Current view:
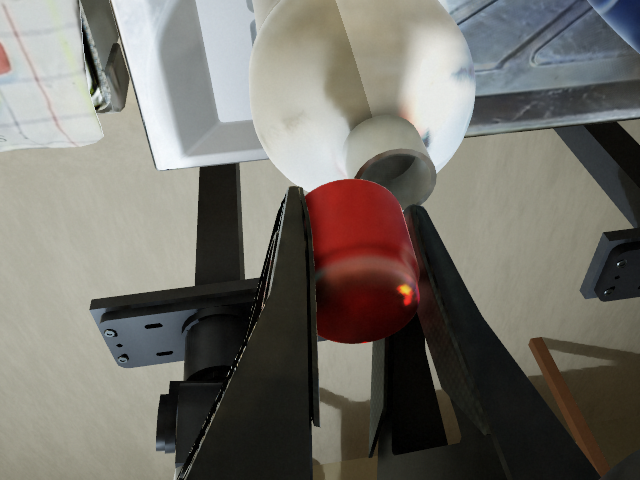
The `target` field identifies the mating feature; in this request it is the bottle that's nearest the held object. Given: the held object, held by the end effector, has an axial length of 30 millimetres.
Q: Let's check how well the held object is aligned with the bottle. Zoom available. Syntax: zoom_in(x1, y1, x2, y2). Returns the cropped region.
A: zoom_in(180, 110, 460, 390)
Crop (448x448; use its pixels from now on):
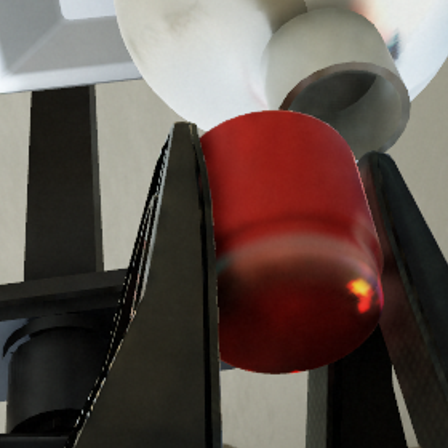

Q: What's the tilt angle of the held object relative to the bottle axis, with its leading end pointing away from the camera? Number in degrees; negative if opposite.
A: -0.3

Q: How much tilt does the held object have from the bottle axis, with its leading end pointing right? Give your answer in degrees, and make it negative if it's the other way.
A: 2.8

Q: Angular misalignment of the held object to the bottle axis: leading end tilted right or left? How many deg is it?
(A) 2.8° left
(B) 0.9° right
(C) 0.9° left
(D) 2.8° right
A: D

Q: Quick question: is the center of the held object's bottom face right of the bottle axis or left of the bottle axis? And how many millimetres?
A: left, 14 mm

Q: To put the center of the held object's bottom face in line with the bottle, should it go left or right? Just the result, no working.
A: right
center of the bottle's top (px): (343, 119)
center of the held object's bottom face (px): (264, 176)
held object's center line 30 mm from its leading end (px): (292, 327)
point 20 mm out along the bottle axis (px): (374, 202)
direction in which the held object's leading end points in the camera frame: [-0.09, -0.69, 0.72]
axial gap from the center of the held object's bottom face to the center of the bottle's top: 8 mm
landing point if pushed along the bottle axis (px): (256, 143)
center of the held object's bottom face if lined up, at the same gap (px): (355, 152)
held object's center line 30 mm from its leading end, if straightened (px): (302, 323)
